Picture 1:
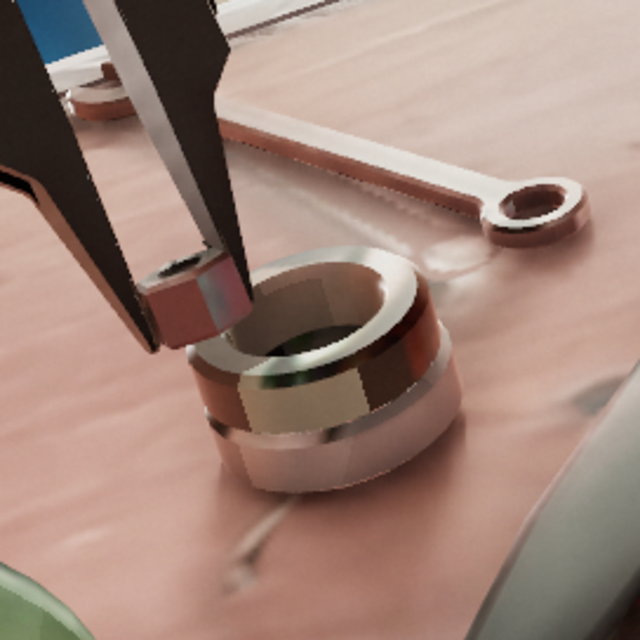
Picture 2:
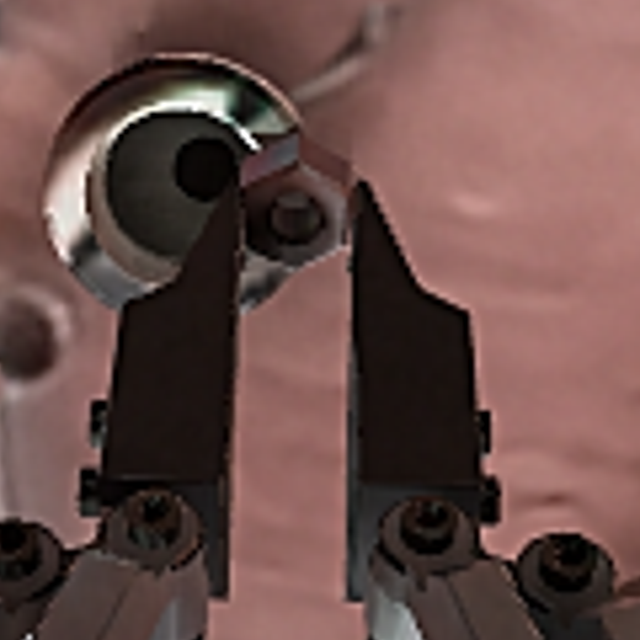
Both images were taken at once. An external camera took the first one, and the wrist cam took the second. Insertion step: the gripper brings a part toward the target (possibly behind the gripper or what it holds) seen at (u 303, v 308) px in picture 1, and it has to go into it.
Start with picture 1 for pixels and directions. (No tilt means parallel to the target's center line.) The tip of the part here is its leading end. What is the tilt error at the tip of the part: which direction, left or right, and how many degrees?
Right, 5°
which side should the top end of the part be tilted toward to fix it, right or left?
right
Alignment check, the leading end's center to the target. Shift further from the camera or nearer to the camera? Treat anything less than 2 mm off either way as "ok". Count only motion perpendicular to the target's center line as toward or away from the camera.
further
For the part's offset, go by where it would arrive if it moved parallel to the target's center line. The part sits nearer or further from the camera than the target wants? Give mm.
Nearer, 6.7 mm.
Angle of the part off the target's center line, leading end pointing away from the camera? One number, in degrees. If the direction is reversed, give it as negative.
-16
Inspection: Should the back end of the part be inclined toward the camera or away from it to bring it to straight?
The back end should be inclined 16° toward the camera.
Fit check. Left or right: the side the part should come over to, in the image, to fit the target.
Right
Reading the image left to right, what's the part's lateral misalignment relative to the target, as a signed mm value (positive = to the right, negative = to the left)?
-14.7 mm
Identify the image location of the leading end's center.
[205, 329]
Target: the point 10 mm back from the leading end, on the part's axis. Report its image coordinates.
[179, 267]
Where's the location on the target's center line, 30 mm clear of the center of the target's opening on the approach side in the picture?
[251, 133]
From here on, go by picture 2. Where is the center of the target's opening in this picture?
[178, 196]
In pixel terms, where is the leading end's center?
[295, 185]
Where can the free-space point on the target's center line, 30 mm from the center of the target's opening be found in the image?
[153, 239]
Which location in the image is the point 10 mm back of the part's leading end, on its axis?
[295, 220]
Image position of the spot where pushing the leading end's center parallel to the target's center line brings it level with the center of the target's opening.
[296, 179]
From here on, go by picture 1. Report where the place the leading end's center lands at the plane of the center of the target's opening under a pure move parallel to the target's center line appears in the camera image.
[215, 359]
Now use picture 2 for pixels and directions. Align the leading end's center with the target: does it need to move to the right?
no
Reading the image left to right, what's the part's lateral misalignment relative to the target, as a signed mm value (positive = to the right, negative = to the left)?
+16.0 mm
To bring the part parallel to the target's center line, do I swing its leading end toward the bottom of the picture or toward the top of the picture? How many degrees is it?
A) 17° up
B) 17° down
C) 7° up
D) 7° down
B
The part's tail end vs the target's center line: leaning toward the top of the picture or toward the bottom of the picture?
down
